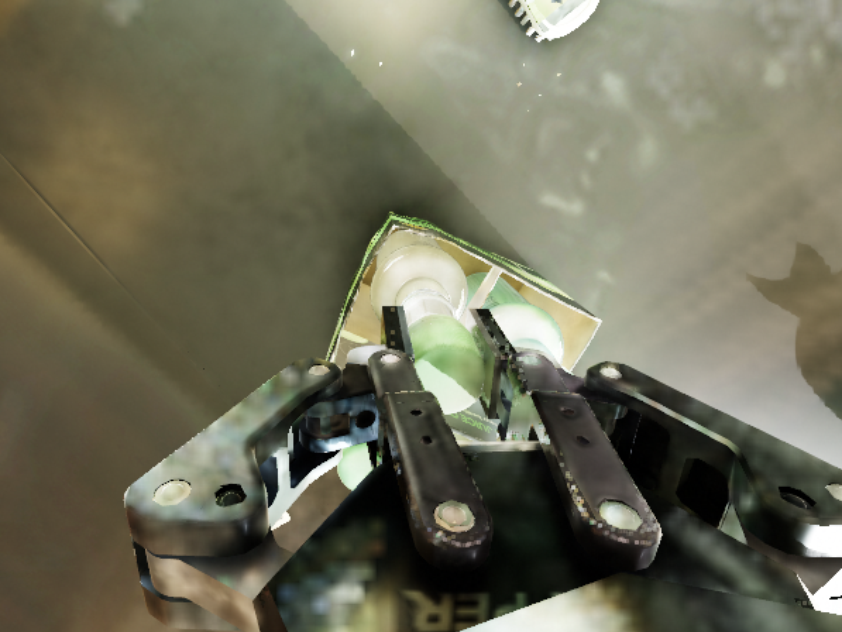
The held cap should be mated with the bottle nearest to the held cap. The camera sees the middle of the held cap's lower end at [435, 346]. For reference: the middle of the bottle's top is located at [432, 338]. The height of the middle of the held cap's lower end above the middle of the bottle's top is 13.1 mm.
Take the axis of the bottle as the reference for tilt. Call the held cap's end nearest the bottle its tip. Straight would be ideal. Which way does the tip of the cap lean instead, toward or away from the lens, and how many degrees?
Toward the lens, 7°
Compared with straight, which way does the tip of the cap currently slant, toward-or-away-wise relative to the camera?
Toward the camera
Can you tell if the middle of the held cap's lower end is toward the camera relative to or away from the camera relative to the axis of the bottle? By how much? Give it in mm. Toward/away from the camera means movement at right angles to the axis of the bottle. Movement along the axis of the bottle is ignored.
Toward, 1.5 mm
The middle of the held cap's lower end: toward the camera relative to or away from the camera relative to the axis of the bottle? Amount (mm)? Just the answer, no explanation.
Toward, 1.5 mm
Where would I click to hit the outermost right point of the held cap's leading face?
[470, 336]
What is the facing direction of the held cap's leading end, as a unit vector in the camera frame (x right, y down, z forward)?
[-0.02, -0.39, 0.92]
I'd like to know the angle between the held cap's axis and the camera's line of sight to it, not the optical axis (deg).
29°
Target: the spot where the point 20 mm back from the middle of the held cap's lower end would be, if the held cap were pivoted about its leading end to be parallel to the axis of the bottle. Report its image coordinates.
[442, 369]
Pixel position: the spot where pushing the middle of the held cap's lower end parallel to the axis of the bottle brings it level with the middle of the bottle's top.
[431, 334]
